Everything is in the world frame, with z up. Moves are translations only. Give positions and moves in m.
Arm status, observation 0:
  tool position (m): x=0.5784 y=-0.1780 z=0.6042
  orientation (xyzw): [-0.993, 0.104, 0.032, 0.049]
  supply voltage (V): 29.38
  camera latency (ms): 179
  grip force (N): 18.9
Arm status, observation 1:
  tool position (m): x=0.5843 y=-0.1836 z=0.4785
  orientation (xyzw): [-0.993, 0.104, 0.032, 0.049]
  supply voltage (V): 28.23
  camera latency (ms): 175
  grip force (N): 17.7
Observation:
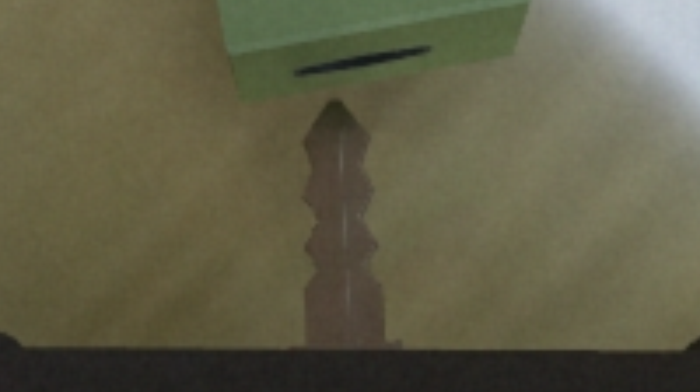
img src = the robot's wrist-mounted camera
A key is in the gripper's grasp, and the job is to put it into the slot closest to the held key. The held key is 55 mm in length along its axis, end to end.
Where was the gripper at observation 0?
x=0.5784 y=-0.1780 z=0.6042
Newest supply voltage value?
28.23 V
